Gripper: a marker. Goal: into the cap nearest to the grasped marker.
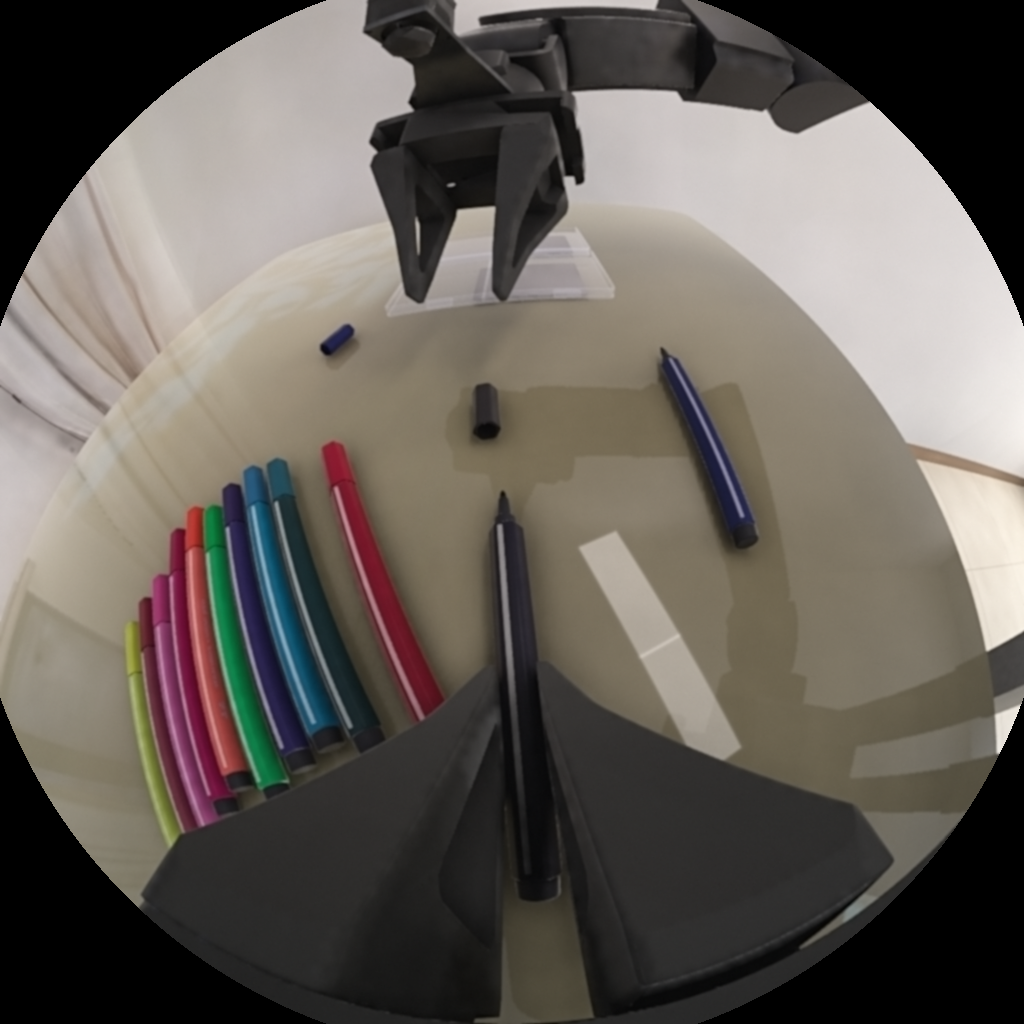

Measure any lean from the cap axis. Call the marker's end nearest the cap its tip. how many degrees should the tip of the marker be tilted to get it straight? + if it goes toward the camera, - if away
+6°
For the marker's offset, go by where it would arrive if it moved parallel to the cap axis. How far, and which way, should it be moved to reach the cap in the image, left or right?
4.2 mm left
